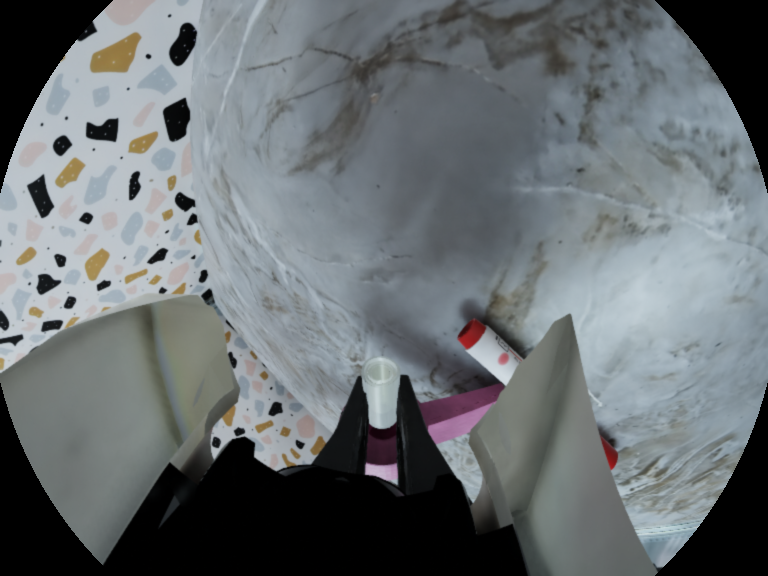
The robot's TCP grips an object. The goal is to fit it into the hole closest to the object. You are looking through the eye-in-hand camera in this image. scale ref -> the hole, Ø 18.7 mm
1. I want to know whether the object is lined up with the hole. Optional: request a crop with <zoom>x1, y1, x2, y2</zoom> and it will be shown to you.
<zoom>290, 340, 430, 480</zoom>
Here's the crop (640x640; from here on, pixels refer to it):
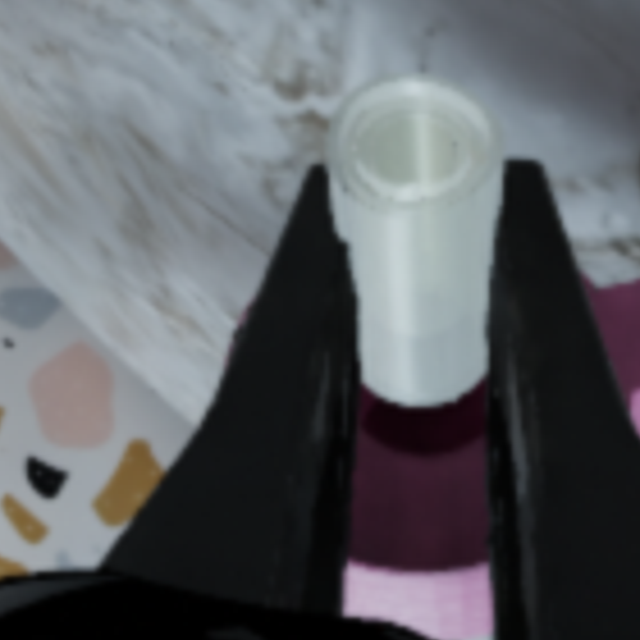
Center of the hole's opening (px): (426, 381)
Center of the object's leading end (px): (421, 343)
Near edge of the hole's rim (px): (433, 455)
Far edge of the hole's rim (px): (418, 310)
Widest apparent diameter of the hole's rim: 163 px
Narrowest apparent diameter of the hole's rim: 145 px
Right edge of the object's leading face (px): (493, 337)
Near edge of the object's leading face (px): (427, 406)
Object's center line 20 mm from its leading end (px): (417, 243)
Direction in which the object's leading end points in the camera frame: [0.01, 0.82, 0.58]
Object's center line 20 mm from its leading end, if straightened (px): (412, 259)
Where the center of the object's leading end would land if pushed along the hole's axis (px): (426, 393)

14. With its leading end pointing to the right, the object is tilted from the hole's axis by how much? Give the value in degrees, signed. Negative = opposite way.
-2

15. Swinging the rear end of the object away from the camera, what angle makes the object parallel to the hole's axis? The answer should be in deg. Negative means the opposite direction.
-5
